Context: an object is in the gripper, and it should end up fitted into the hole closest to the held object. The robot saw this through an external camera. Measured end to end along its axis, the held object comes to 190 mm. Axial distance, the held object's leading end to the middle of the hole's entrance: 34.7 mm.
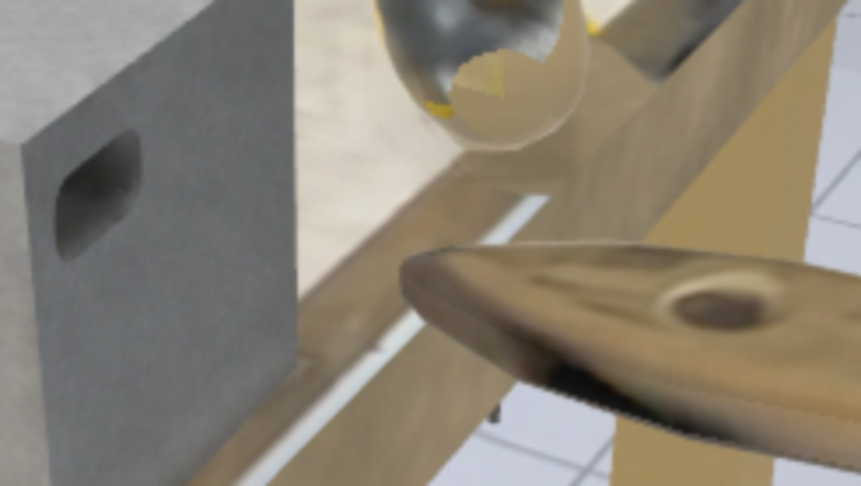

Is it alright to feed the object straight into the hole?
Not yet. Tilt the object's rear end 3 degrees down in the image and 12 degrees away from the camera, pivoting on its leading end. Then push it straight in.
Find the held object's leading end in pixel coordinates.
(406, 277)
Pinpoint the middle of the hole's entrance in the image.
(99, 194)
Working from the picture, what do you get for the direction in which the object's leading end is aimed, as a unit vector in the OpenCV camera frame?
[-0.76, -0.14, 0.63]
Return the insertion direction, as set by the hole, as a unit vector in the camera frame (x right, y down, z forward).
[-0.86, -0.23, 0.46]
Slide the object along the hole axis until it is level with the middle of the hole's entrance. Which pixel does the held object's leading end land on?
(101, 197)
